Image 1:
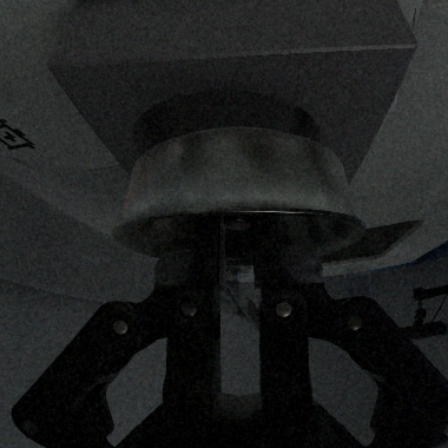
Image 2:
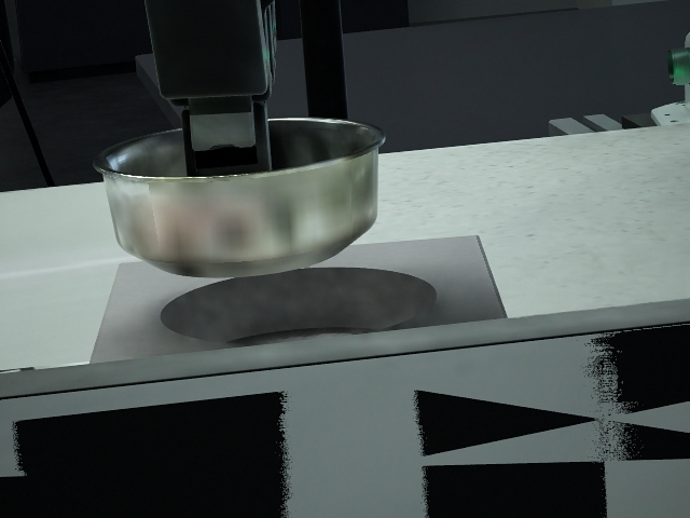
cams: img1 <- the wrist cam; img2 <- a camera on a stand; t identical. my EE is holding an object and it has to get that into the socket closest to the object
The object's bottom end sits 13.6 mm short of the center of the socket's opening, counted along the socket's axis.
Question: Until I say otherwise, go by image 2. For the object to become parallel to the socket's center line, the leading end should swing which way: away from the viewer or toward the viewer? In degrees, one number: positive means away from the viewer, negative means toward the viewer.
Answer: 0
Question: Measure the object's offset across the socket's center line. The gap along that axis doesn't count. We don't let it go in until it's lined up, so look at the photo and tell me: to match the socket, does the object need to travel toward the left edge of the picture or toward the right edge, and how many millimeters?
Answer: Toward the right edge, 12 mm
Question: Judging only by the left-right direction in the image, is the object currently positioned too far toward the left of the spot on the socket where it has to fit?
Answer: Yes
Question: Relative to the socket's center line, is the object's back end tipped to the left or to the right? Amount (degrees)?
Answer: 0 deg
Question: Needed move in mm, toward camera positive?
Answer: 6 mm
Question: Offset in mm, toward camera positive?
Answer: -6 mm
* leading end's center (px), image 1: (237, 164)
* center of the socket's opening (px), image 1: (226, 146)
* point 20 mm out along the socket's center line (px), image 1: (225, 193)
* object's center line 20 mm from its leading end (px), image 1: (238, 218)
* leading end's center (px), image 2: (249, 253)
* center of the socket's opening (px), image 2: (298, 303)
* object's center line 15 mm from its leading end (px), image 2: (244, 200)
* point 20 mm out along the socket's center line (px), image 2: (292, 232)
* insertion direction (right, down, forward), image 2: [0.07, 0.97, 0.25]
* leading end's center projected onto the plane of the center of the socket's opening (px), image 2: (254, 301)
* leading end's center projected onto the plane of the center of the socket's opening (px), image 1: (237, 131)
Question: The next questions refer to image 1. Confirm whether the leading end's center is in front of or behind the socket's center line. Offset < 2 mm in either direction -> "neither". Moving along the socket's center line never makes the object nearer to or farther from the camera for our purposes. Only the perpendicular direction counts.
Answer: in front
